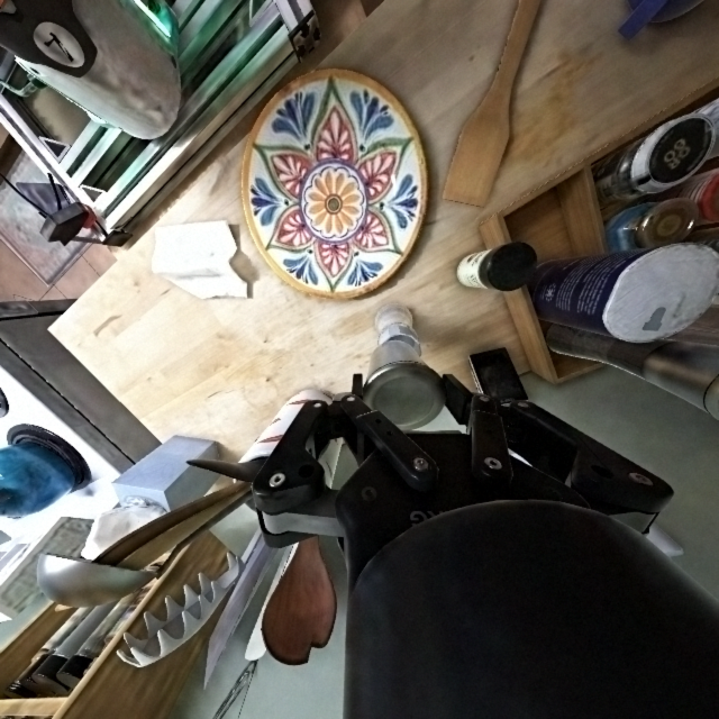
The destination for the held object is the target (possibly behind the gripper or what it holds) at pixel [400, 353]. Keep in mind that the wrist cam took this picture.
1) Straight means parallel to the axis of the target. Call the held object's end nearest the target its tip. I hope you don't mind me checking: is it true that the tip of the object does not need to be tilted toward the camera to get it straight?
Yes

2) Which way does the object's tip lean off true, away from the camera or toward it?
Toward

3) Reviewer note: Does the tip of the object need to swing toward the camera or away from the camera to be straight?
The tip needs to swing 9° away from the camera.

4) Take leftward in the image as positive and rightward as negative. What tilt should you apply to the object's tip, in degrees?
-3°

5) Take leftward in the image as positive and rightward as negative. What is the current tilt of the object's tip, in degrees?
3°

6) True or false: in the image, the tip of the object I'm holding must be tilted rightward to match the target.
True

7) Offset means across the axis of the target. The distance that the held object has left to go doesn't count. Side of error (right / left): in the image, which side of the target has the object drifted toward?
Left

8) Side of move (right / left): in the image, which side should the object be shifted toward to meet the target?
Right

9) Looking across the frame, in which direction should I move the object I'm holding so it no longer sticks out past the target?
To the right.

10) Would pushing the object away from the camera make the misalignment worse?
Yes

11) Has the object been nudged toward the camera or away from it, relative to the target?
Away from it
